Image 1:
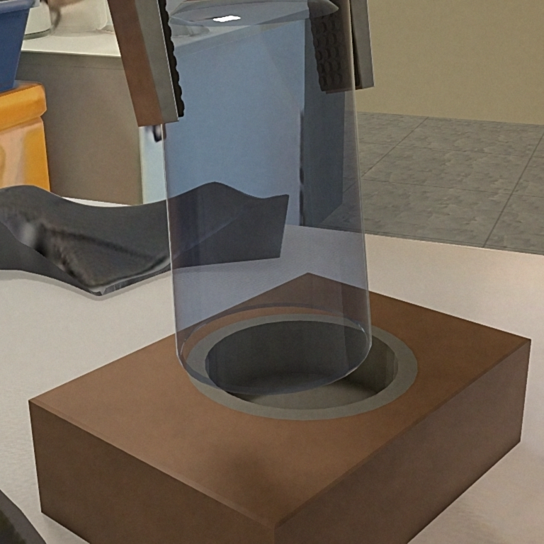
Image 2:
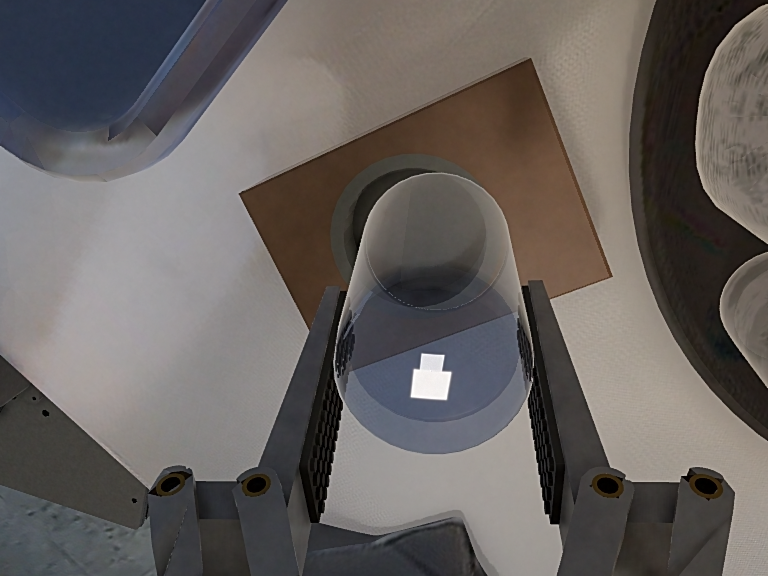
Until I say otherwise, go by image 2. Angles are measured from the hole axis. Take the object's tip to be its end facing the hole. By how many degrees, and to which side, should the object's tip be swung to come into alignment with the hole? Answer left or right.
3 degrees, right

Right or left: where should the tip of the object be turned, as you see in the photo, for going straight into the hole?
right

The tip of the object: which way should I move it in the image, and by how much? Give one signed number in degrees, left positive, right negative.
-3°

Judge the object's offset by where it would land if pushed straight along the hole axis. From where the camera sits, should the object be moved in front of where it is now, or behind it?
behind

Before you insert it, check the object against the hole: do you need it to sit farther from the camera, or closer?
Farther

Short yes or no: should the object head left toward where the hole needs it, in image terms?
Yes

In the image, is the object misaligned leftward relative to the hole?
No

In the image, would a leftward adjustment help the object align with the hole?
Yes
